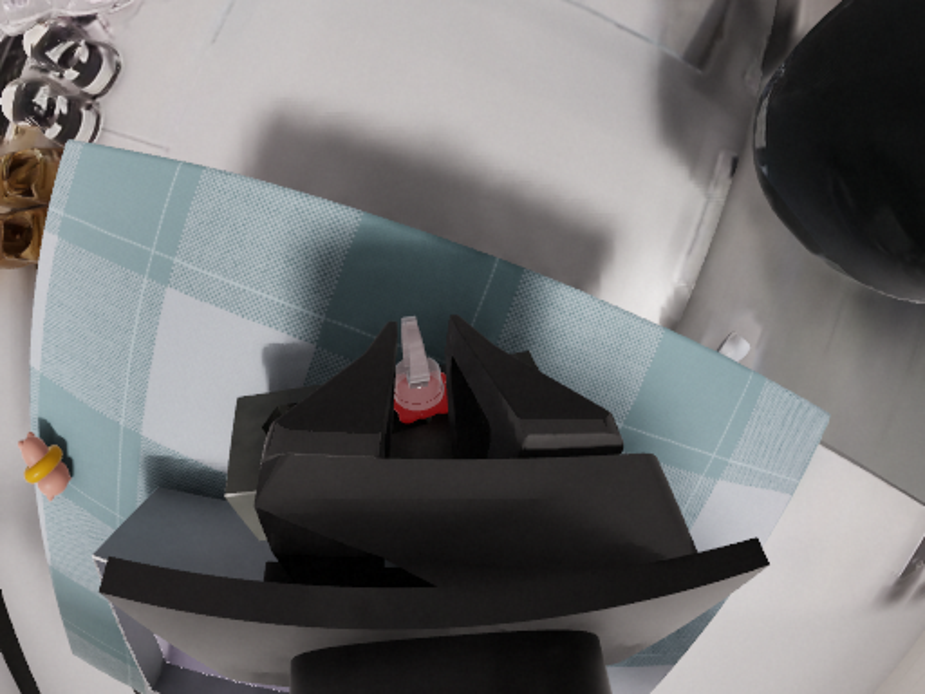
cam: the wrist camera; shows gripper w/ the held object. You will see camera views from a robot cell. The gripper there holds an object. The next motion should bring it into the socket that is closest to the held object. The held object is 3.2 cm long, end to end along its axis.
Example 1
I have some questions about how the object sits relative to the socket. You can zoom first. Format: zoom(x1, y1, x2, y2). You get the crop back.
zoom(310, 280, 500, 470)
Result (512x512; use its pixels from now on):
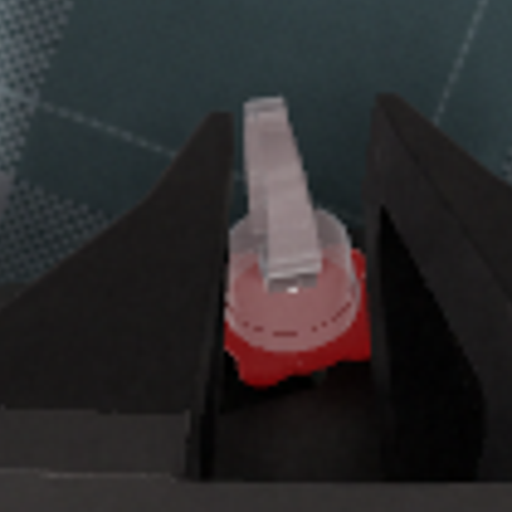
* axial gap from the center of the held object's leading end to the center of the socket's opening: 0.7 mm
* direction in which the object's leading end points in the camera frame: [0.01, 0.75, 0.66]
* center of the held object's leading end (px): (295, 319)
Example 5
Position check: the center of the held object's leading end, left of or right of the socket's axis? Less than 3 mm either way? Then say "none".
right
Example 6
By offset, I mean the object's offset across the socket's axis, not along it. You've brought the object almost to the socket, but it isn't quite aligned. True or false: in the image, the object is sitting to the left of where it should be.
False
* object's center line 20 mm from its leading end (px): (282, 200)
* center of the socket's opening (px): (234, 341)
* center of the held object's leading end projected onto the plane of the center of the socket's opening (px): (295, 323)
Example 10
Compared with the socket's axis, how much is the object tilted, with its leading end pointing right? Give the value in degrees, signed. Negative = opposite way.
1
